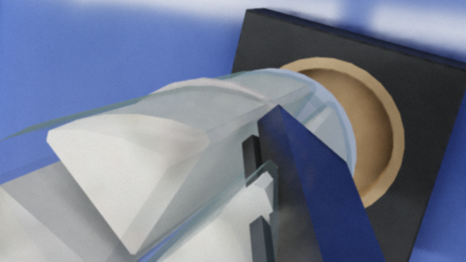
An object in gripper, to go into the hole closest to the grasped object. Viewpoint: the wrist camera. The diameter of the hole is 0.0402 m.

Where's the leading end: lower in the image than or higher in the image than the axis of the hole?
Higher

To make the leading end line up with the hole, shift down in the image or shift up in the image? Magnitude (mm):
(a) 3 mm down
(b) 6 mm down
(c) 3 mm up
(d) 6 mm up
b

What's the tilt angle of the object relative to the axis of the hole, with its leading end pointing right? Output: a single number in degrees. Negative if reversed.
+1

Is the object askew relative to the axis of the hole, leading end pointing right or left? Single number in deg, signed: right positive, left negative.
+1

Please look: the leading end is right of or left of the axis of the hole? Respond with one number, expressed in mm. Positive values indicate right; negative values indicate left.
-3

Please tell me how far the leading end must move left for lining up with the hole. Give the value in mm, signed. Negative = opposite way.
-3

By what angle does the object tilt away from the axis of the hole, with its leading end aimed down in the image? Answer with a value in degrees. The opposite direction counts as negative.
0

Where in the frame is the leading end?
(276, 147)

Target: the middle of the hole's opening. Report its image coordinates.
(320, 138)

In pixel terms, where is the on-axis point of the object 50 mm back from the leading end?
(185, 225)

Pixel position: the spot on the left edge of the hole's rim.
(252, 134)

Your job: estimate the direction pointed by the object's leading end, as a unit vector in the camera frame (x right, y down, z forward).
[0.32, -0.16, 0.94]

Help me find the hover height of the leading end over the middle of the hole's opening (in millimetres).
37 mm

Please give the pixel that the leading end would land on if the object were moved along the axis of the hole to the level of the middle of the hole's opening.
(310, 117)

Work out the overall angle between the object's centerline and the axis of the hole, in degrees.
1°
